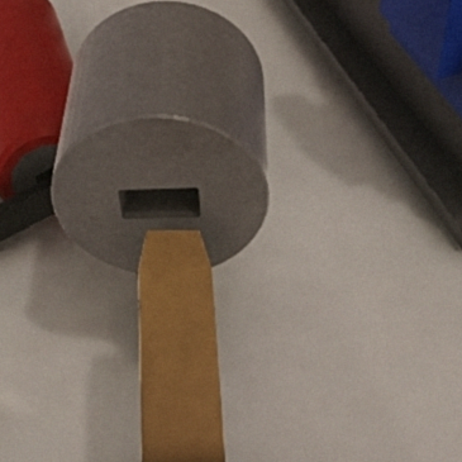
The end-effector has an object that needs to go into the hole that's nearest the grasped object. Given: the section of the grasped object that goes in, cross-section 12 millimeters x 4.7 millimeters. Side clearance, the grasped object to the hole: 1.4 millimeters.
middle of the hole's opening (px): (159, 203)
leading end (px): (172, 232)
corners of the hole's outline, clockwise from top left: (117, 190), (198, 187), (200, 217), (122, 219)
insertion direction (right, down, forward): [0.04, -0.75, 0.67]
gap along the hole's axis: 12 mm
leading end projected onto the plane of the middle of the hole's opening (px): (175, 184)
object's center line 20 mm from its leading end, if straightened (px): (168, 323)
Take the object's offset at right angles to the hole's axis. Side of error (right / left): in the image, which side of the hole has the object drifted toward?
Right
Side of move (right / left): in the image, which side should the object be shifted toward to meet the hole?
Left
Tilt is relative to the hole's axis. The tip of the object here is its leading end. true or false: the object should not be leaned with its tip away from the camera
false
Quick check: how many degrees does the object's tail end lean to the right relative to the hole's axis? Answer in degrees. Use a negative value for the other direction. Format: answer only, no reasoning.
4
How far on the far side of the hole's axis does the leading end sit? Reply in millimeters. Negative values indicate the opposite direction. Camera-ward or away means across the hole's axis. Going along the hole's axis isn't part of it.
-5
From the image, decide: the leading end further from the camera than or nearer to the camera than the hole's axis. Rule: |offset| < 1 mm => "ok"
nearer
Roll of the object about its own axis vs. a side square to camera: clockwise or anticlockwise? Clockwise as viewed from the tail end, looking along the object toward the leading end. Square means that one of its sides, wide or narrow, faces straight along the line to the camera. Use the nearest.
clockwise
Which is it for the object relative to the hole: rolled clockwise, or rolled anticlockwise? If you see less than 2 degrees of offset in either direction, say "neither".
clockwise
